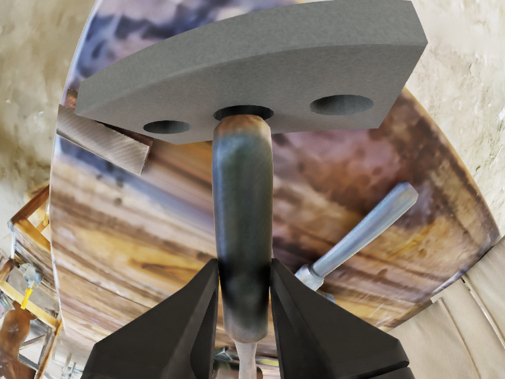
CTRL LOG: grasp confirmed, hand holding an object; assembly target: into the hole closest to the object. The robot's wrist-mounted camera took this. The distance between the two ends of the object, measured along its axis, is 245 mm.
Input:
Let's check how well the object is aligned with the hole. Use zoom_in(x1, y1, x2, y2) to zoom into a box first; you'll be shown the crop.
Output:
zoom_in(90, 10, 350, 270)
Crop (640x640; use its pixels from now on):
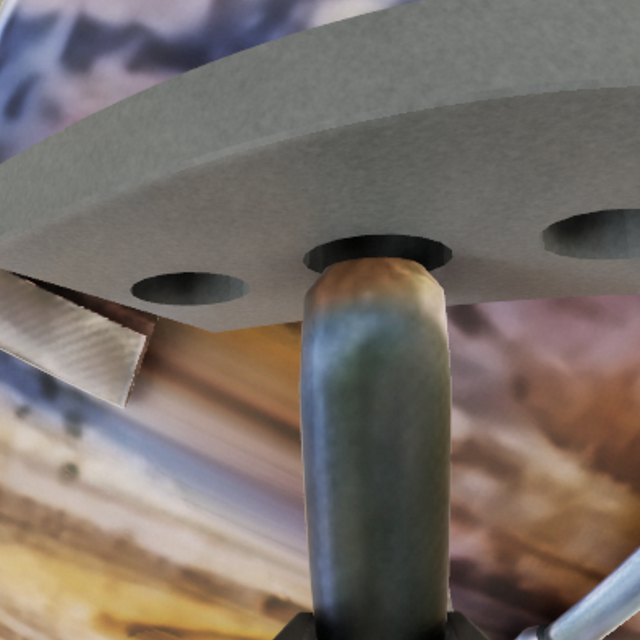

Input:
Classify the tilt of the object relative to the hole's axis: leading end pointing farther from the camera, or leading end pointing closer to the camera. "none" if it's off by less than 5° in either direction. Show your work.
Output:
If it were straight, the object would be seen about 71° from end-on
It's seen about 74° from end-on
Its back end leans 74 - 71 = 3° farther from the camera, so its leading end points closer to the camera
Answer: none

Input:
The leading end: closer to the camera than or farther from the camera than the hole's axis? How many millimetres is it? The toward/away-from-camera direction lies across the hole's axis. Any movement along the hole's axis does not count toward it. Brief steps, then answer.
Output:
Leading end at [373, 269], hole at [377, 258]
Gap along the axis ≈ 1.0 mm
Pushed straight in, it lands at [373, 264]
Its miss has a component of 5.5 px farther from the camera
Scale that way ≈ 1.75 px/mm
Offset = 5.5 / 1.75 = 3.1 mm
Answer: 3.1 mm farther

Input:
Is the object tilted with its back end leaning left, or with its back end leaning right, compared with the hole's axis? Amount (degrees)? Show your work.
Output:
Leading end at [373, 269]
50 mm back along its center line: [377, 534]
If it were straight, that would be at [375, 537]
The difference has a component of 2.0 px right
At about 5.41 px/mm, that's 2.0 / 5.41 = 0.4 mm
Its back end leans asin(0.4 / 50) = 0° that way
Answer: 0°
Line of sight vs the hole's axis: 70°
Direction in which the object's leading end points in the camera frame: [-0.02, -1.00, -0.02]
